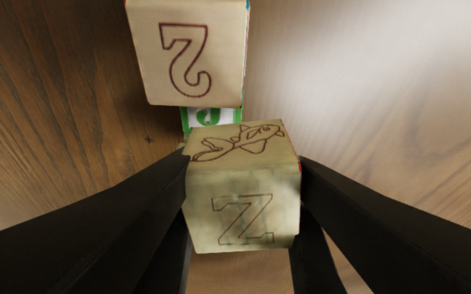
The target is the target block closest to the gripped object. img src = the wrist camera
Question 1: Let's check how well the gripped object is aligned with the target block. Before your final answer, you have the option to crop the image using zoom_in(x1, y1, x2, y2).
zoom_in(150, 60, 380, 290)
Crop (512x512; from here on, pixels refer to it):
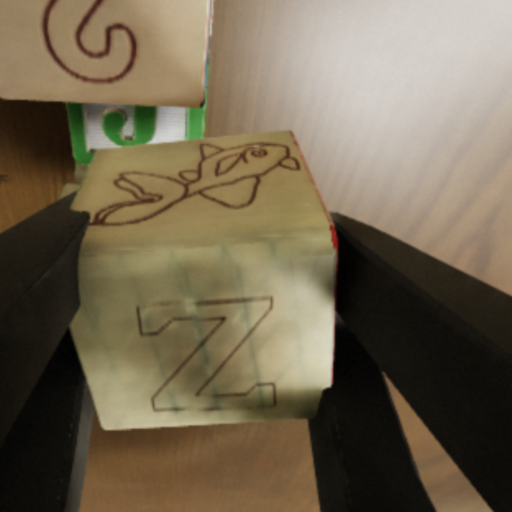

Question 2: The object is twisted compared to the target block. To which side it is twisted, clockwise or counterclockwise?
Counterclockwise

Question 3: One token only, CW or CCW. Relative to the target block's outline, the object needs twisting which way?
CW

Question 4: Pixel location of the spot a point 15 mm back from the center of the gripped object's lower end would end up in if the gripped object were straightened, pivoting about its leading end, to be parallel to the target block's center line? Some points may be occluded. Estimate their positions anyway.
(202, 284)

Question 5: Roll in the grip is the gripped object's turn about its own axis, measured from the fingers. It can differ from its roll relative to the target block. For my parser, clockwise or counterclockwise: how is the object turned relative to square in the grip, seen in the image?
counterclockwise

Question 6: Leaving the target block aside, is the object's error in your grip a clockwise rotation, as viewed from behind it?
No

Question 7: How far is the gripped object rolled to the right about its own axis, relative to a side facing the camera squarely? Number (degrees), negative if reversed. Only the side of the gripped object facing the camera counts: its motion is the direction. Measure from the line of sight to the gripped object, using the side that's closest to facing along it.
-5

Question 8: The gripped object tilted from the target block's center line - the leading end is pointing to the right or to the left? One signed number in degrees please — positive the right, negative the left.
1

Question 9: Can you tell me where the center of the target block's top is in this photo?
(135, 112)

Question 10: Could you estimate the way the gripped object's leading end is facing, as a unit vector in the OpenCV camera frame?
[0.02, -0.49, 0.87]

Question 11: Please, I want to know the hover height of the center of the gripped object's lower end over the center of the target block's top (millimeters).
31

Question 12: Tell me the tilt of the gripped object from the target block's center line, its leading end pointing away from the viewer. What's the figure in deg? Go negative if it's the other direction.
10

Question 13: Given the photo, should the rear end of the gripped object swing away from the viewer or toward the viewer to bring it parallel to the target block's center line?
Away

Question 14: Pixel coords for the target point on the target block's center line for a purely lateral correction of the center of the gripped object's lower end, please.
(115, 204)

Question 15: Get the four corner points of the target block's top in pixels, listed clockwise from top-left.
(55, 41), (211, 49), (201, 172), (72, 165)

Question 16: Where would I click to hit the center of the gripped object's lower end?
(202, 215)

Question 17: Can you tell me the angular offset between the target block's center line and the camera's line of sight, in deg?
31

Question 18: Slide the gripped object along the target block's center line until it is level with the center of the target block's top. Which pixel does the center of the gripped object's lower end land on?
(203, 122)

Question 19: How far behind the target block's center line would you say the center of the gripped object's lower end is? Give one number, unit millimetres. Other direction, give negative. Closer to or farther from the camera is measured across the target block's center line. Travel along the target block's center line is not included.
0
